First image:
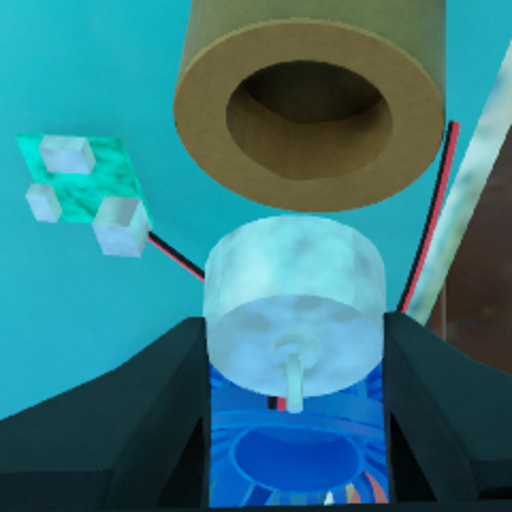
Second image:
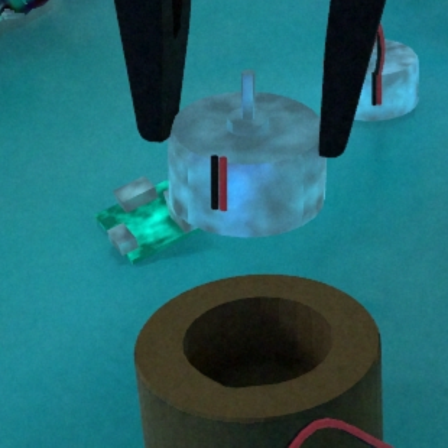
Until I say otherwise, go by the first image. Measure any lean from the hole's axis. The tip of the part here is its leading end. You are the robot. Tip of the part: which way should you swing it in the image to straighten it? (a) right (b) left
a
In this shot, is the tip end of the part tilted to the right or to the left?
It's tilted to the left.
